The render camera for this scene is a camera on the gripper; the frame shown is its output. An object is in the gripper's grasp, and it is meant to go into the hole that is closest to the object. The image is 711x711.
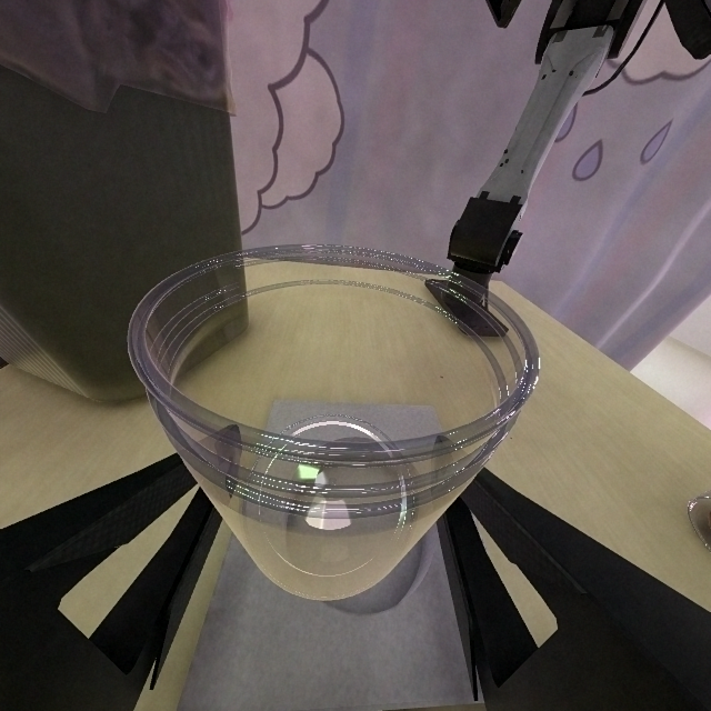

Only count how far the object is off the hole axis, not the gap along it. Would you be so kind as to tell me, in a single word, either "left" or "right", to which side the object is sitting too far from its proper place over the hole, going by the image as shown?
left
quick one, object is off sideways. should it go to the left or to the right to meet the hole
to the right
